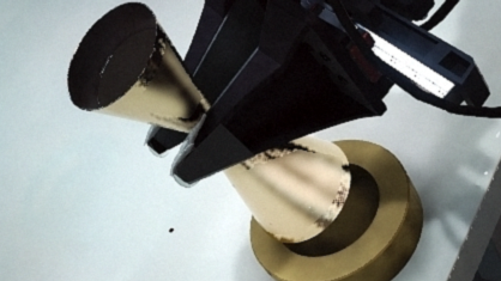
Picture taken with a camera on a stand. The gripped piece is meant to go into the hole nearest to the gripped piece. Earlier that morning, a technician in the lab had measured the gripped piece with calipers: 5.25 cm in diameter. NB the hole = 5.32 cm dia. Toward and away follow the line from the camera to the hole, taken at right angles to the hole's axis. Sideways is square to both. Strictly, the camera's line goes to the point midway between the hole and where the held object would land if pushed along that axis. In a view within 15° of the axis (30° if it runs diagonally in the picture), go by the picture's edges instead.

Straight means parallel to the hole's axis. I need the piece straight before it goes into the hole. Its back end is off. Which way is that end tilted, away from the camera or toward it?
Toward the camera.
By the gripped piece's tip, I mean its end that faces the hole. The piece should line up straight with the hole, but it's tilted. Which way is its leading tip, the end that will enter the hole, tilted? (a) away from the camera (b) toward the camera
a
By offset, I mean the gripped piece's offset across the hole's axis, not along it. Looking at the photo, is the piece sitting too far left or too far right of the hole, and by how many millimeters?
Too far left, 4 mm
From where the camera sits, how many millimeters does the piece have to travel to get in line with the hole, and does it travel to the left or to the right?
4 mm, to the right
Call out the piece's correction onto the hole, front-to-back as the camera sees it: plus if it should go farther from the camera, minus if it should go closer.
-5 mm
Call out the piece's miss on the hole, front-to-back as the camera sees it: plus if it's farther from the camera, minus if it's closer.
+5 mm
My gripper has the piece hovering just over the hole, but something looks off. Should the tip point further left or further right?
Further left.
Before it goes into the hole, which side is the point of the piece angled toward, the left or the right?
It's angled toward the right.
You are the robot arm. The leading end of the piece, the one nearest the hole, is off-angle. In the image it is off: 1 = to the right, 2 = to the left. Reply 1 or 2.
1
